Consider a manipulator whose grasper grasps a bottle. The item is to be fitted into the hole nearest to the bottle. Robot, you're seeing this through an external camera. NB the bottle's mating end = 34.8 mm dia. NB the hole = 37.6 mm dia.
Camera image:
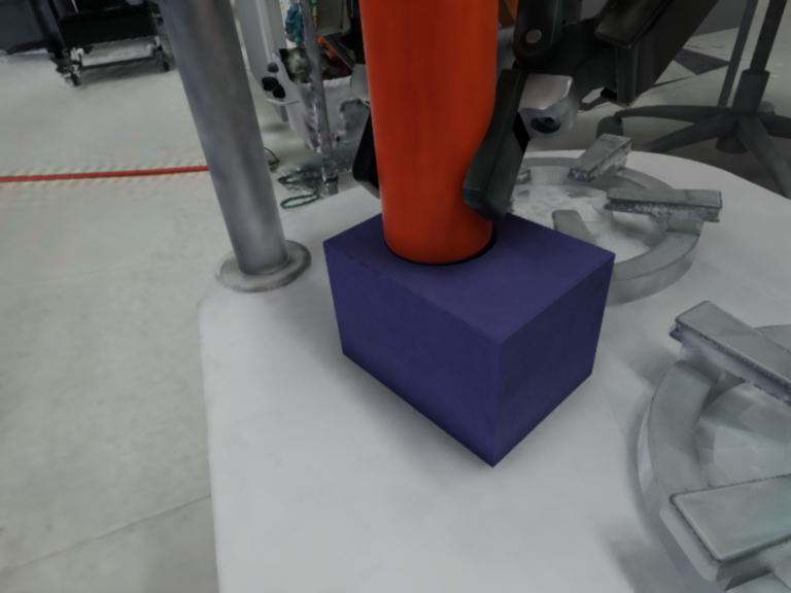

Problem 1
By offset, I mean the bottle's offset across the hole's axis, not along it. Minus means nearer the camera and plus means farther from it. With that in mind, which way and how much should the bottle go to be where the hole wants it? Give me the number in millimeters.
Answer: +2.5 mm
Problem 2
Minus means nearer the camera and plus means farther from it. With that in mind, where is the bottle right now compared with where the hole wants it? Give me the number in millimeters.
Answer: -2.5 mm
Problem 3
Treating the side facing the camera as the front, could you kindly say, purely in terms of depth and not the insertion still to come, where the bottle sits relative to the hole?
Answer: In front of it
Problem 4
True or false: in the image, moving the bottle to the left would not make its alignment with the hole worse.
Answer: False
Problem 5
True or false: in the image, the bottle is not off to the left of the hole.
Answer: False
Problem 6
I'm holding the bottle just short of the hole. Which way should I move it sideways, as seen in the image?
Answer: Right.
